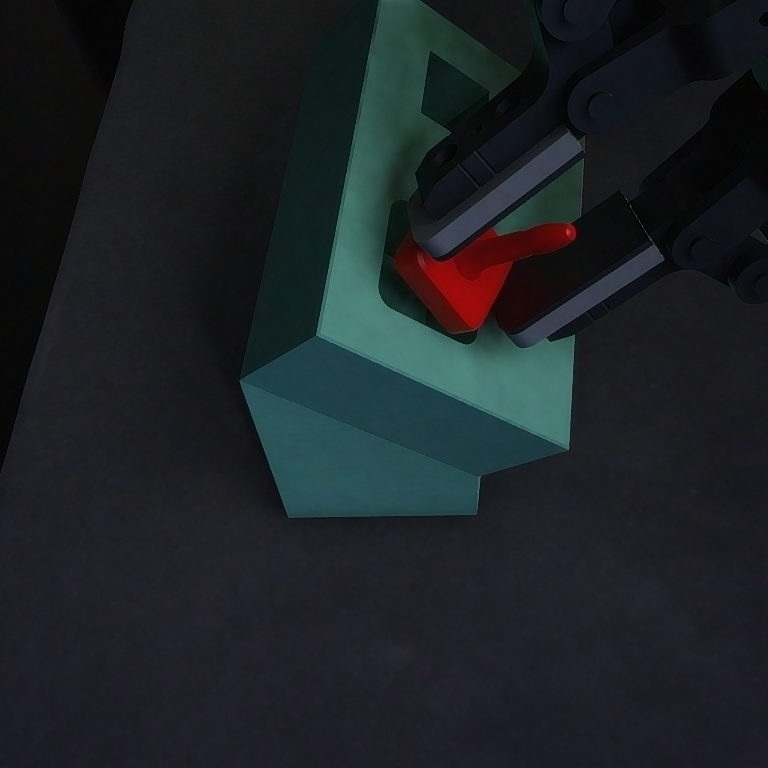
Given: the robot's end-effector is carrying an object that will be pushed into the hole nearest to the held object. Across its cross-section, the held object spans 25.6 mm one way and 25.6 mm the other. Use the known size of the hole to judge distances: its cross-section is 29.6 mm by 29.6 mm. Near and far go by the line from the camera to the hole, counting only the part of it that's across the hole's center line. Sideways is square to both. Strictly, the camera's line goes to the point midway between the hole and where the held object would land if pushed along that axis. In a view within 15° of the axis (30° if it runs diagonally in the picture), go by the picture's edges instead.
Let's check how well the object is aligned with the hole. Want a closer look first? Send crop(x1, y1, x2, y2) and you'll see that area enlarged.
crop(320, 150, 630, 460)
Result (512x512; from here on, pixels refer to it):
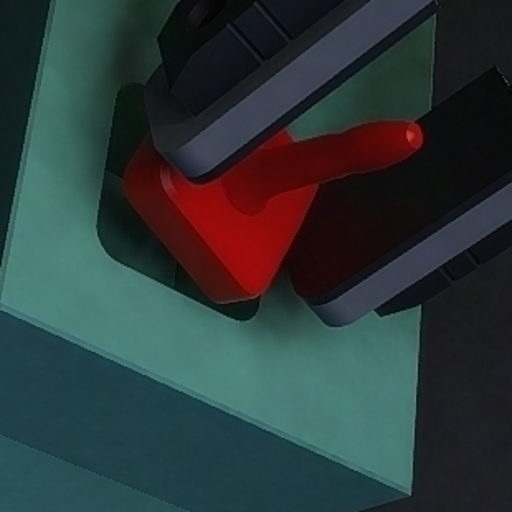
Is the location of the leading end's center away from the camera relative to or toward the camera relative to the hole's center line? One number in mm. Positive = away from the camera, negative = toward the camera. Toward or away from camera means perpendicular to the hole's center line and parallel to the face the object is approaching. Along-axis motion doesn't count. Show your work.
Leading end at (204, 188), hole at (188, 201)
Gap along the axis ≈ 4.4 mm
Pushed straight in, it lands at (184, 199)
Its miss has a component of 2.6 px toward the camera
Scale that way ≈ 4.85 px/mm
Offset = 2.6 / 4.85 = 0.5 mm
Answer: -0.5
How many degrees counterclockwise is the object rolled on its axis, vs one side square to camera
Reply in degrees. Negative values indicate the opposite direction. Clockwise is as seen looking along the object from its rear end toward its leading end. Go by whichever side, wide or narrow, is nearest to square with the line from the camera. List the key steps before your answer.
Across its leading end, its midline runs from (151, 121) to (254, 251)
Square to the camera, that would run from (182, 98) to (225, 276)
So it's rolled about 35° counterclockwise
Answer: 35
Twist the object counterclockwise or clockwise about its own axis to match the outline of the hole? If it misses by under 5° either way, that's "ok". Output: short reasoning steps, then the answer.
Across its leading end, its midline runs from (151, 121) to (254, 251)
Matched to the hole, that would run from (141, 145) to (263, 228)
So it's rolled about 19° clockwise
Answer: counterclockwise
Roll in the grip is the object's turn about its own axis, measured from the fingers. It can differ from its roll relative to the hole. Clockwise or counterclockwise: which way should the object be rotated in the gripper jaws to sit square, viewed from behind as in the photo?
Counterclockwise
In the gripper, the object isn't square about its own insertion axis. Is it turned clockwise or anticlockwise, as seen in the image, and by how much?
clockwise, 7°
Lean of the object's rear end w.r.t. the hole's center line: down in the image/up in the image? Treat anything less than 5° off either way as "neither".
down
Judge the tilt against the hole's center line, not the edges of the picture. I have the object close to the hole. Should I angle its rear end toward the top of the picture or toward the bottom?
Top
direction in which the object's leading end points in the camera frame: [-0.67, 0.08, 0.74]
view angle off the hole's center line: 47°
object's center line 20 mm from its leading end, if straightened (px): (302, 131)
